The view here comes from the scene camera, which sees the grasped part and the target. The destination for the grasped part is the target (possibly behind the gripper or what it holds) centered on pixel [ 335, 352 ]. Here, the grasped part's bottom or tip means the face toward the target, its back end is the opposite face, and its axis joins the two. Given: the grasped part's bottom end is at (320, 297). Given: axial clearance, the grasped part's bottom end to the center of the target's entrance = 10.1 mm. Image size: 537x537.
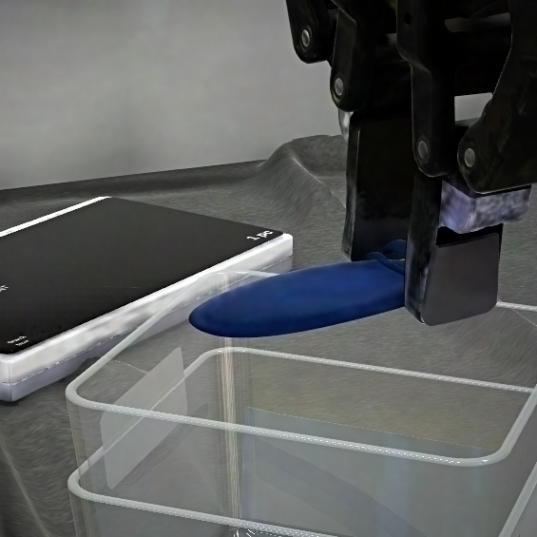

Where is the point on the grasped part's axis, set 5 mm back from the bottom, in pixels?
(320, 278)
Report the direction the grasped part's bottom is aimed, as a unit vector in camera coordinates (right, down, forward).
[0.05, 0.87, 0.48]
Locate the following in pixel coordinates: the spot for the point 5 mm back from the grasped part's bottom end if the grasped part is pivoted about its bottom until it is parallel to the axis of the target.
(321, 277)
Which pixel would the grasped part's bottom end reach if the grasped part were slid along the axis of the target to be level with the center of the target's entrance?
(319, 336)
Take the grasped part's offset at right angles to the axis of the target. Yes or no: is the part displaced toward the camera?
No
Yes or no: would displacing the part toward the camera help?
Yes
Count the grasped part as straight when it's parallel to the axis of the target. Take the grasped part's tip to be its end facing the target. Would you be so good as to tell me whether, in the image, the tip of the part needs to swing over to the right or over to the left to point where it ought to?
It needs to swing 2.9° over to the left.
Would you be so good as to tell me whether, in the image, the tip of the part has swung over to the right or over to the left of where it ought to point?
It has swung 2.9° over to the right.
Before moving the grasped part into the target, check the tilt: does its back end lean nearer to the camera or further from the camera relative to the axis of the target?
Nearer
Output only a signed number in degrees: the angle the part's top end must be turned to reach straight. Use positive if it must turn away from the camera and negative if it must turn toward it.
9.8
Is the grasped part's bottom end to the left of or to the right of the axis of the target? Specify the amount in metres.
0.0038 m left
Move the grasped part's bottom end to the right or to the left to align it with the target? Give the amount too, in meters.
0.0038 m right
